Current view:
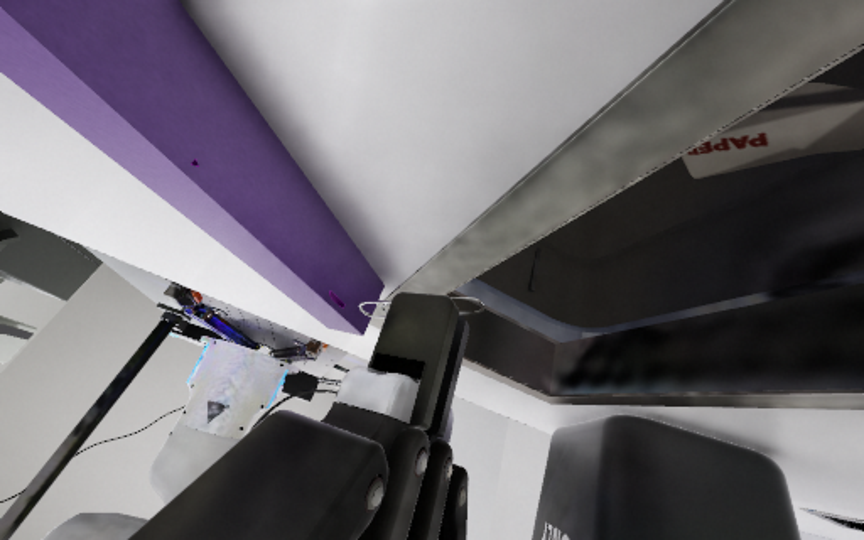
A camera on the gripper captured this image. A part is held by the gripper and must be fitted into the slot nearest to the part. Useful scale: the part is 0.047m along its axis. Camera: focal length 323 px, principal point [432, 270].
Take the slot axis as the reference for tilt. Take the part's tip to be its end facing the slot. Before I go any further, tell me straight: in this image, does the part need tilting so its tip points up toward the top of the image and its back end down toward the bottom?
Yes
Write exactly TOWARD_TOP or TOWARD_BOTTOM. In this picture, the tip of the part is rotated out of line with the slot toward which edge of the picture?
TOWARD_BOTTOM
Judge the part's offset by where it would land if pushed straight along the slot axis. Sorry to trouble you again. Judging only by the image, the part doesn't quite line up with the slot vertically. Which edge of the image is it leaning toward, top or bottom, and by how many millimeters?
Bottom, 2 mm
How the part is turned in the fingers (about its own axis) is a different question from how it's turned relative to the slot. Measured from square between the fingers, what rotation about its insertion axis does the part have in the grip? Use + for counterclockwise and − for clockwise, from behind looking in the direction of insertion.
-9.7°
